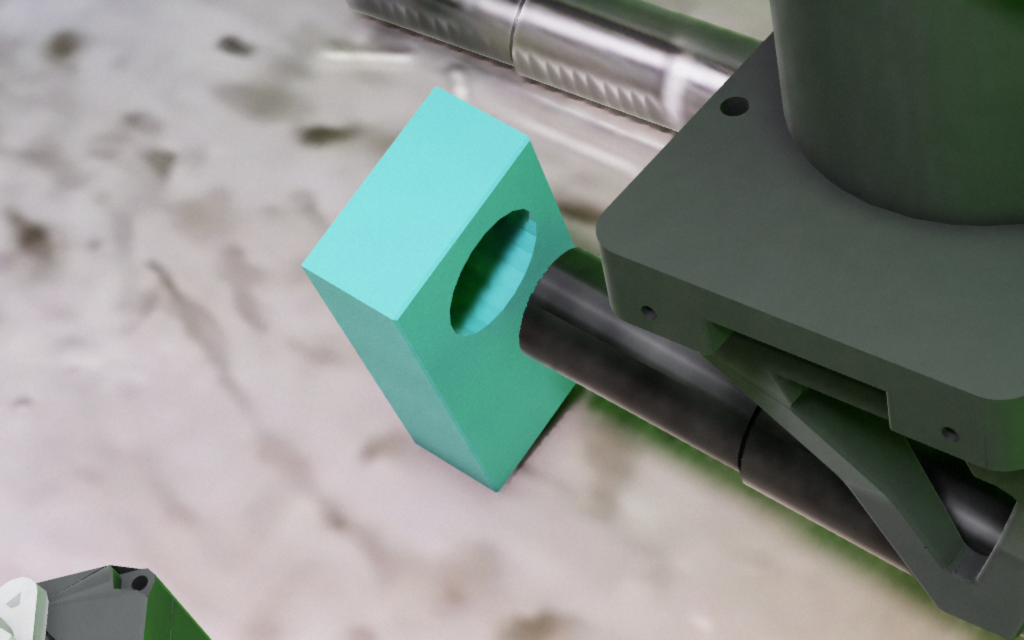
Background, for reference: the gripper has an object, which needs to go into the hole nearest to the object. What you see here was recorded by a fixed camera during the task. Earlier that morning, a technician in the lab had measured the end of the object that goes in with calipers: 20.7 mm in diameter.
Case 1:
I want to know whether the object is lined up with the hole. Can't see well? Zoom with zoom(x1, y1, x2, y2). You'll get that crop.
zoom(430, 0, 970, 540)
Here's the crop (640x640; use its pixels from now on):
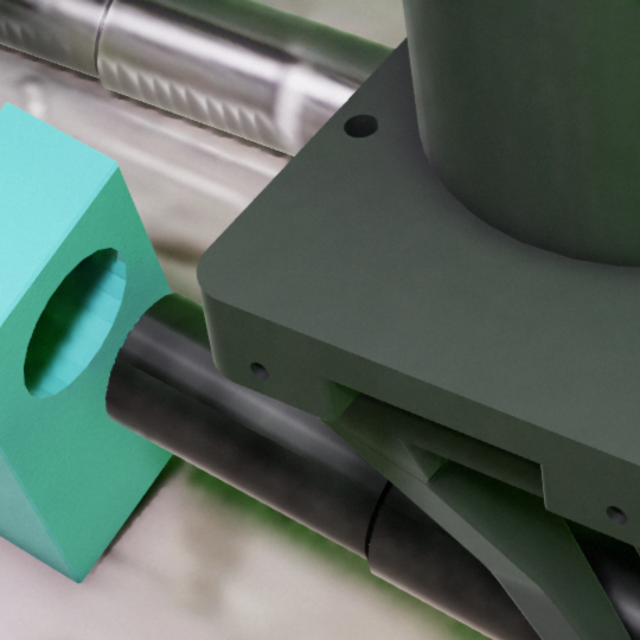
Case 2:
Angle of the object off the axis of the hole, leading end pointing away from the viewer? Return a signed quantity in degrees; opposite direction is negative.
-0.2
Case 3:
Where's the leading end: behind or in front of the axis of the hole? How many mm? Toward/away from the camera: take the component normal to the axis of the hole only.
7 mm behind
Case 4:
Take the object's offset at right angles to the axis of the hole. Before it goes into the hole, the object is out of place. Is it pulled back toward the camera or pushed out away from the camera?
Pushed out
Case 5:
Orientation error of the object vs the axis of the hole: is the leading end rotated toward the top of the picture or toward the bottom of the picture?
down
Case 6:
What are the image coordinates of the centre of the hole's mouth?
x=75, y=323
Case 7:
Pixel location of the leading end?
x=143, y=355
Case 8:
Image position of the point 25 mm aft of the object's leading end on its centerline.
x=286, y=432
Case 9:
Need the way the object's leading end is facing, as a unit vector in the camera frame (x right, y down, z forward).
[-0.81, -0.44, 0.39]
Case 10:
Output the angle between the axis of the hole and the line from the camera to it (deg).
66.0
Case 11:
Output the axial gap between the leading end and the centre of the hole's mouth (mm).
9
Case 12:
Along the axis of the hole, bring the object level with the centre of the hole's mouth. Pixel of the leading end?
x=95, y=328
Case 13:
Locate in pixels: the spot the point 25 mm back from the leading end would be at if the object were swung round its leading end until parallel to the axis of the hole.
x=284, y=436
